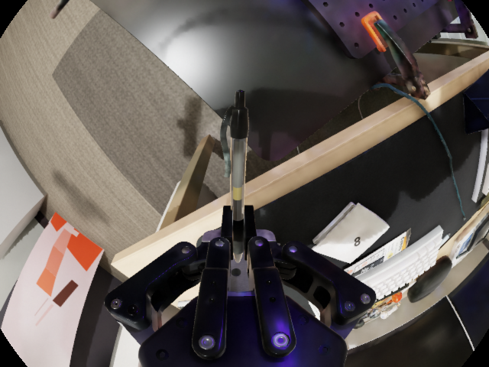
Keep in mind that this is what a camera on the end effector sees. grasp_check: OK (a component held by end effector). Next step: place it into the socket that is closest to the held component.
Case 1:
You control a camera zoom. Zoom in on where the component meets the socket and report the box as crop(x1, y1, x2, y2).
crop(190, 200, 290, 300)
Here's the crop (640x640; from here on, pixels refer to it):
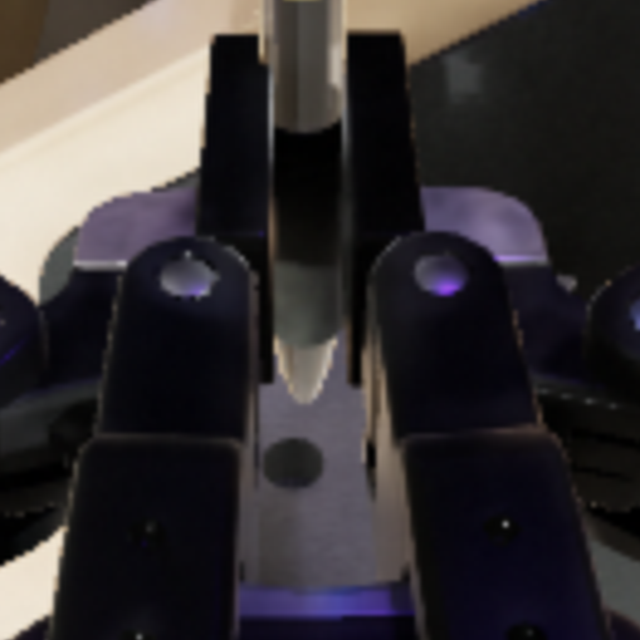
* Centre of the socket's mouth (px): [292, 463]
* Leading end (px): [304, 392]
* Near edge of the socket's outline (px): [293, 489]
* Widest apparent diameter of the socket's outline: 63 px
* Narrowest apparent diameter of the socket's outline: 51 px
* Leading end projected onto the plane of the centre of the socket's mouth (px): [305, 453]
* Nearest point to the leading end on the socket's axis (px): [290, 403]
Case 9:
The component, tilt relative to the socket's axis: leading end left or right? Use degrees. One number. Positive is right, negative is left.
-1
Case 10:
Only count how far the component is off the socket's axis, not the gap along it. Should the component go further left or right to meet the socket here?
left
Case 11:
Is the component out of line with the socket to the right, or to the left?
right
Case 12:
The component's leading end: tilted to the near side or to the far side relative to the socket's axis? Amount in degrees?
0°
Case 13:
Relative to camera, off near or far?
Far
